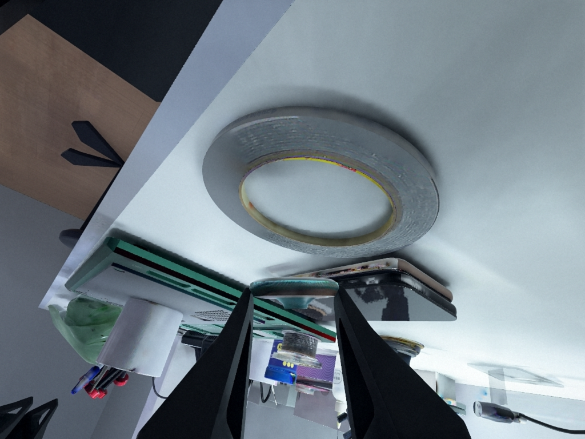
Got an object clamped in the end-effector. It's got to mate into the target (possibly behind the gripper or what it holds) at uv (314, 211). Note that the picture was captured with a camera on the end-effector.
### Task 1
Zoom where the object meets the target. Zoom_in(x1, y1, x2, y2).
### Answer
zoom_in(140, 60, 450, 370)
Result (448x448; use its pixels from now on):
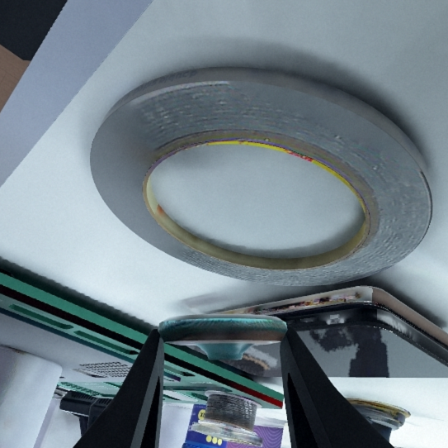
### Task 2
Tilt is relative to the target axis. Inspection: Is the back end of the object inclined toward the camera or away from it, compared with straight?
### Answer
The back end is inclined 13° away from the camera.
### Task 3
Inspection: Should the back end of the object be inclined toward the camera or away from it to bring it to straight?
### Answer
The back end should be inclined 13° toward the camera.
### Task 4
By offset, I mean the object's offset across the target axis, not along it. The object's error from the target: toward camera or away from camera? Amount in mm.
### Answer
Away from camera, 9.6 mm.
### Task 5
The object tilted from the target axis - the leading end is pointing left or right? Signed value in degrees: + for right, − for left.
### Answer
-13
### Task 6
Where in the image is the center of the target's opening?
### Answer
[251, 219]
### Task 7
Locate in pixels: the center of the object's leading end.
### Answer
[222, 317]
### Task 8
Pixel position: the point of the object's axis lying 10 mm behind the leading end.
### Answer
[222, 347]
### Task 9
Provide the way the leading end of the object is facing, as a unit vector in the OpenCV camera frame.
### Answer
[-0.01, -0.96, 0.28]
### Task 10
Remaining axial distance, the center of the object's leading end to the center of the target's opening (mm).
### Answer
35.2 mm
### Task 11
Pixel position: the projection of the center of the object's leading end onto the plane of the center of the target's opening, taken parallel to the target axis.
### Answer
[241, 230]
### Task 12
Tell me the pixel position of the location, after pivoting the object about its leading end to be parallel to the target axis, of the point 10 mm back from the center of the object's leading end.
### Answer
[216, 346]
